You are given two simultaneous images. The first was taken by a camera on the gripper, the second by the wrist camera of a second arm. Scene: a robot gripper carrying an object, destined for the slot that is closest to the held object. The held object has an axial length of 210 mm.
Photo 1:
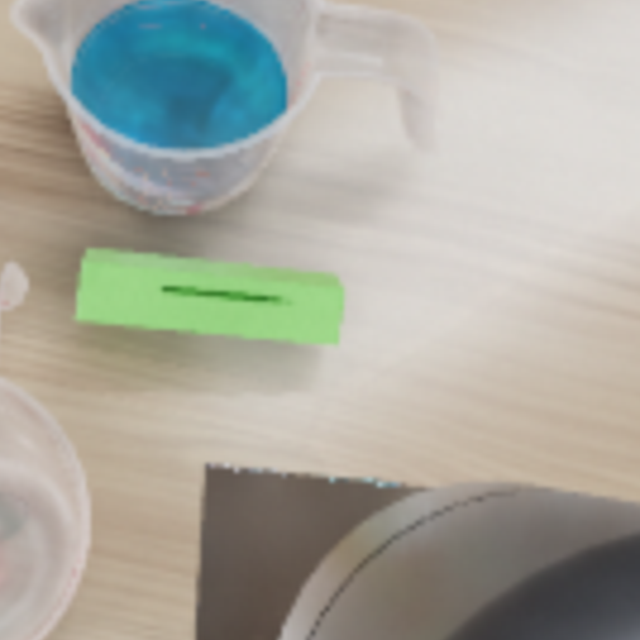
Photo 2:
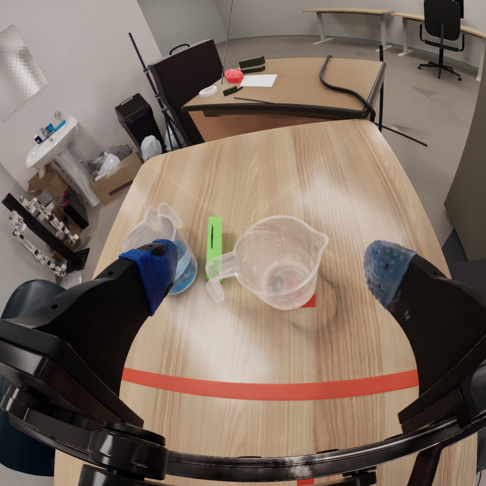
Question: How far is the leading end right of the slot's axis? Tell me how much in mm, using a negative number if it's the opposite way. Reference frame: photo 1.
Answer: +8.2
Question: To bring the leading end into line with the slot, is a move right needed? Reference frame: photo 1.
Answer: no
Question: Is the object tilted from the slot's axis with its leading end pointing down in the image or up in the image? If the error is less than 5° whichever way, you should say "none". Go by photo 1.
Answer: none
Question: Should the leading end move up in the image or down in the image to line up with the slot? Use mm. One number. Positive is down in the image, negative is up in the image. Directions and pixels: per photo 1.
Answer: +4.0
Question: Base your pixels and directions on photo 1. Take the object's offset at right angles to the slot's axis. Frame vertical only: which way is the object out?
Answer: Toward the top
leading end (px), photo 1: (319, 475)
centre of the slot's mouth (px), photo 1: (227, 295)
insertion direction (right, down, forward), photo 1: [-0.11, -0.06, 0.99]
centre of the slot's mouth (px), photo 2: (212, 236)
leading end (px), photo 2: (222, 79)
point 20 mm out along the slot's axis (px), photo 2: (212, 226)
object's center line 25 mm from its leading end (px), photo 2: (225, 54)
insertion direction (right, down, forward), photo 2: [-0.14, 0.65, 0.75]
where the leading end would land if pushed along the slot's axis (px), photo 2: (208, 231)
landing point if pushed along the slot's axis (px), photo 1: (251, 283)
